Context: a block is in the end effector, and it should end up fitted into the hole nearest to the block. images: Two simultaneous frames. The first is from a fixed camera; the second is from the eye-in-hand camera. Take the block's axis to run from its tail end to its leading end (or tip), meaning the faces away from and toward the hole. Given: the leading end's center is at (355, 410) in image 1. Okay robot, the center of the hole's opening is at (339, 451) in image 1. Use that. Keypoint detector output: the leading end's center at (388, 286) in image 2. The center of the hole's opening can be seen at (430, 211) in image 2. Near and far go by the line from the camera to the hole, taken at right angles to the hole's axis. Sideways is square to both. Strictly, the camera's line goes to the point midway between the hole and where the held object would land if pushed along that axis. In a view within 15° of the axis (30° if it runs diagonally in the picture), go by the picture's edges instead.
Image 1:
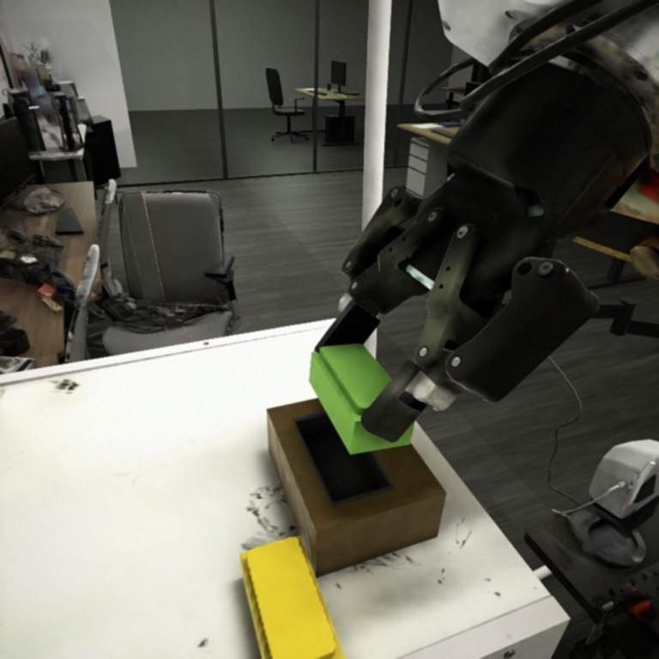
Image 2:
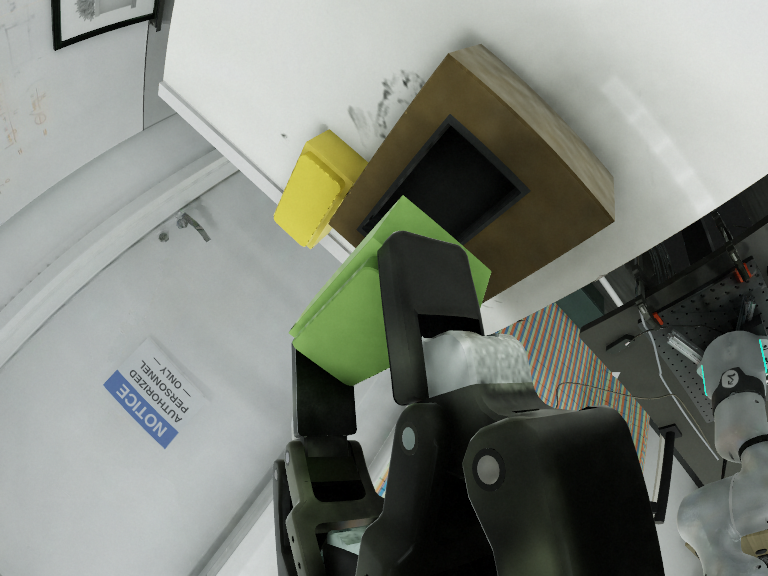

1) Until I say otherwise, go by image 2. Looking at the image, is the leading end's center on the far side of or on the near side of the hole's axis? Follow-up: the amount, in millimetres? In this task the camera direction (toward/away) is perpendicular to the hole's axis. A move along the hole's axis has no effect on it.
far side, 7.3 mm

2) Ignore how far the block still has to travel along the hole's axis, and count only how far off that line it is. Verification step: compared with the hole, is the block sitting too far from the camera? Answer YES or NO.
YES

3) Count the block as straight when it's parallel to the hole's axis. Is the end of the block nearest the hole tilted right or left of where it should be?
left

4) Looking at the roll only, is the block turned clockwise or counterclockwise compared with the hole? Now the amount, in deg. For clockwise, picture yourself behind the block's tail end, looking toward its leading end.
clockwise, 1°

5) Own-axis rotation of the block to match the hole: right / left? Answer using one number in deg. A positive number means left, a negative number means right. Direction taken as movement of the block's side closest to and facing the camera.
1
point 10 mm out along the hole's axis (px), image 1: (340, 438)
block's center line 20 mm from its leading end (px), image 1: (360, 378)
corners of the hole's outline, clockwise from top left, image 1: (295, 421), (344, 410), (390, 485), (332, 502)
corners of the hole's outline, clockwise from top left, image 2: (448, 123), (521, 192), (416, 278), (361, 228)
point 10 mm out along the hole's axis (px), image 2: (419, 225)
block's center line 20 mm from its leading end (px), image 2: (361, 331)
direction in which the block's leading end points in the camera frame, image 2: [0.39, -0.67, 0.64]
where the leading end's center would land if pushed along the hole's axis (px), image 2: (430, 230)
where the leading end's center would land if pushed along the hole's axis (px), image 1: (352, 457)

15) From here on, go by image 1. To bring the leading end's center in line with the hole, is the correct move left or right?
left

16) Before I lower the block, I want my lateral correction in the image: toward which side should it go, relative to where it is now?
The left.
